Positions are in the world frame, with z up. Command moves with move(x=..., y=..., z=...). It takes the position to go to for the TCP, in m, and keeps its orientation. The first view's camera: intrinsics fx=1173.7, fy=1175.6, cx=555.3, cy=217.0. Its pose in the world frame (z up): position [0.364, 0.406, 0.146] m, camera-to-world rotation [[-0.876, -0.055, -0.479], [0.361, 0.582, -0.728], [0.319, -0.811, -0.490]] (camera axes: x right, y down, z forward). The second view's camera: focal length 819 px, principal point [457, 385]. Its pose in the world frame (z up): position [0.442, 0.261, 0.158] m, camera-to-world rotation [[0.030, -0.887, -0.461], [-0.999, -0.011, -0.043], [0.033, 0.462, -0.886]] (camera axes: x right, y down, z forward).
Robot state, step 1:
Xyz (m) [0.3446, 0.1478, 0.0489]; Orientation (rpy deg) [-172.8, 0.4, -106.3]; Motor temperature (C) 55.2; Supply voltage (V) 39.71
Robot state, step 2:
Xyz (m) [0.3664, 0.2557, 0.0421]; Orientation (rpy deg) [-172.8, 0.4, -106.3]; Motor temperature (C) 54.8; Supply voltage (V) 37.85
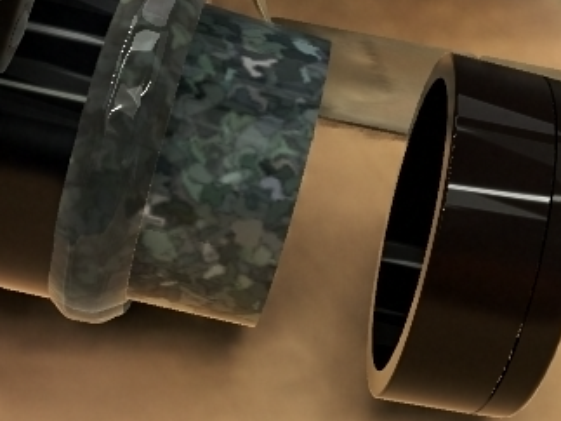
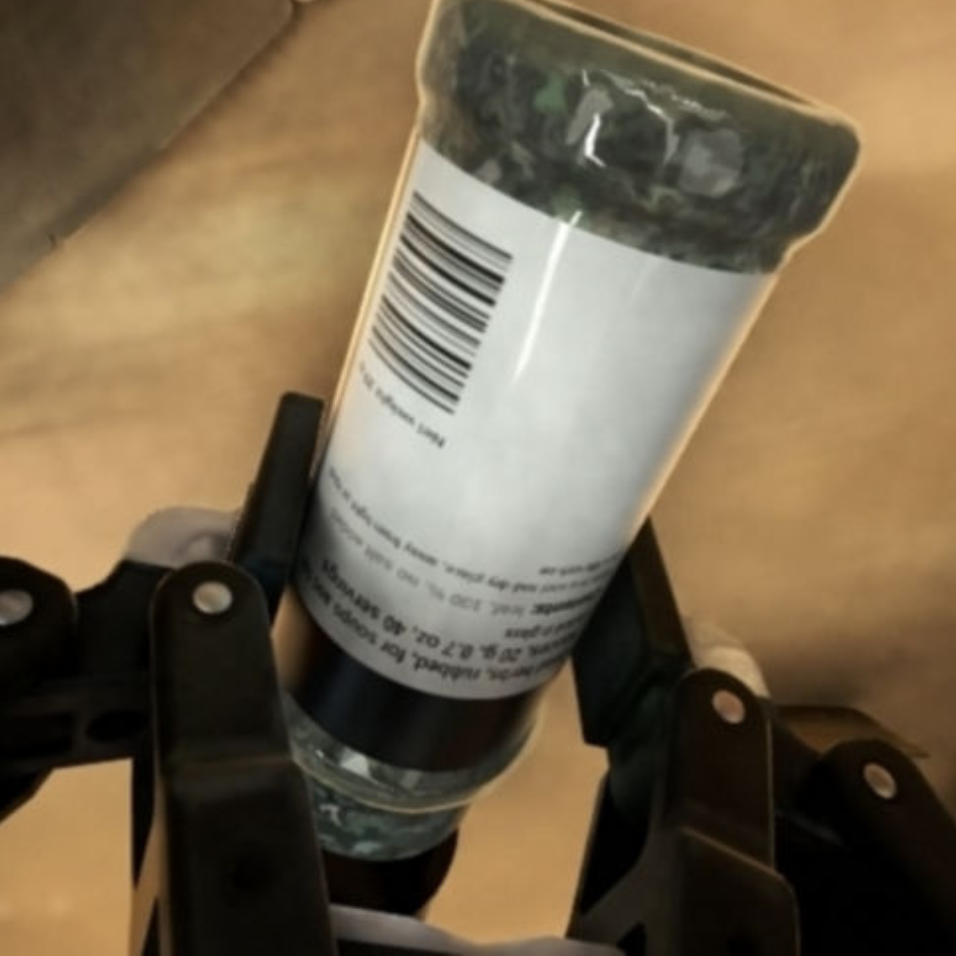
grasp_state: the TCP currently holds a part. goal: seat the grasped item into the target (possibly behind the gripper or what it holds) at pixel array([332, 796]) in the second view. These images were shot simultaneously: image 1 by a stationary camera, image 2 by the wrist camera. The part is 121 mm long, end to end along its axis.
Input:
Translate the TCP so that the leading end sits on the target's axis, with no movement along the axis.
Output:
move(x=0.3671, y=0.2583, z=0.0412)

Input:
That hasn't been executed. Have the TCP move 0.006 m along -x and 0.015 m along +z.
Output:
move(x=0.3604, y=0.2557, z=0.0571)

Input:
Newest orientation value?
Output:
[-172.8, 0.4, -106.3]

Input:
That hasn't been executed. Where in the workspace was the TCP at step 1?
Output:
[0.3446, 0.1478, 0.0489]
